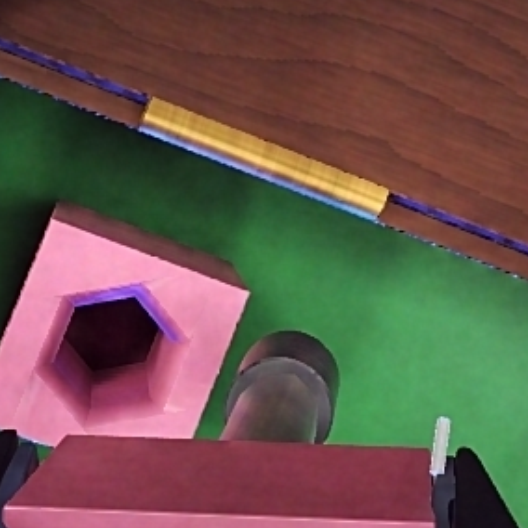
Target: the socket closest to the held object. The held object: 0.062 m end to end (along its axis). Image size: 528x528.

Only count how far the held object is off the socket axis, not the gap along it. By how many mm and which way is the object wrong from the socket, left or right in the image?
19.5 mm right
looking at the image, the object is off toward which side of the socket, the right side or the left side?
the right side
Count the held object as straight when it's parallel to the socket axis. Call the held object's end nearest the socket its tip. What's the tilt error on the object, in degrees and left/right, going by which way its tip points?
12° right
